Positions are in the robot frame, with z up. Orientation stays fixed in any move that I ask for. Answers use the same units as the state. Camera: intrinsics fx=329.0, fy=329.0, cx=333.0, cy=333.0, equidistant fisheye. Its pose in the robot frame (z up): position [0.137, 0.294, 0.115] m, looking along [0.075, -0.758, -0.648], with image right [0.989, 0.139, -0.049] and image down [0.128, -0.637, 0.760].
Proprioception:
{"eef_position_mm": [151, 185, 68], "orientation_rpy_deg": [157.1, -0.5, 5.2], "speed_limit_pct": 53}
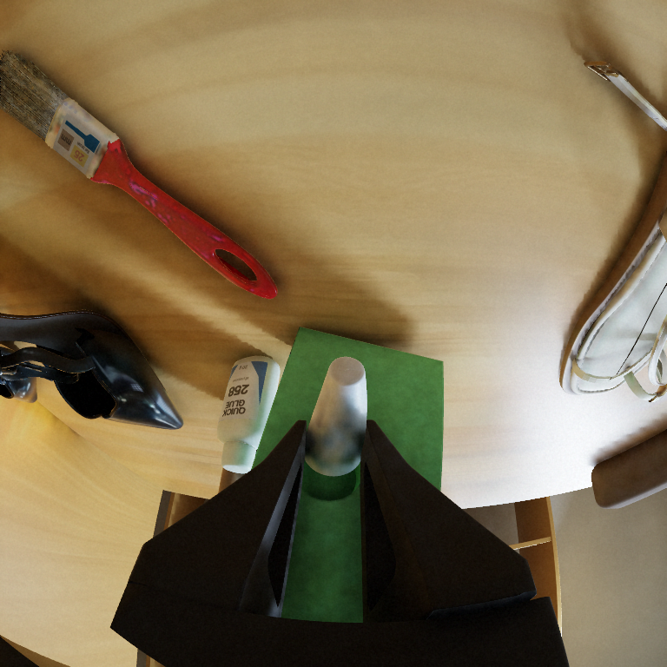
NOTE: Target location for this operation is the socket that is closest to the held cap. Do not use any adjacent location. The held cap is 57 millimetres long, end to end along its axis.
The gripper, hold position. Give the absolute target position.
[151, 185, 68]
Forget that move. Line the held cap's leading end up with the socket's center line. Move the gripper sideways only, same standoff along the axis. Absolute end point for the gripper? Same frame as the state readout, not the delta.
[151, 185, 73]
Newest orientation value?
[157.1, -0.5, 5.2]
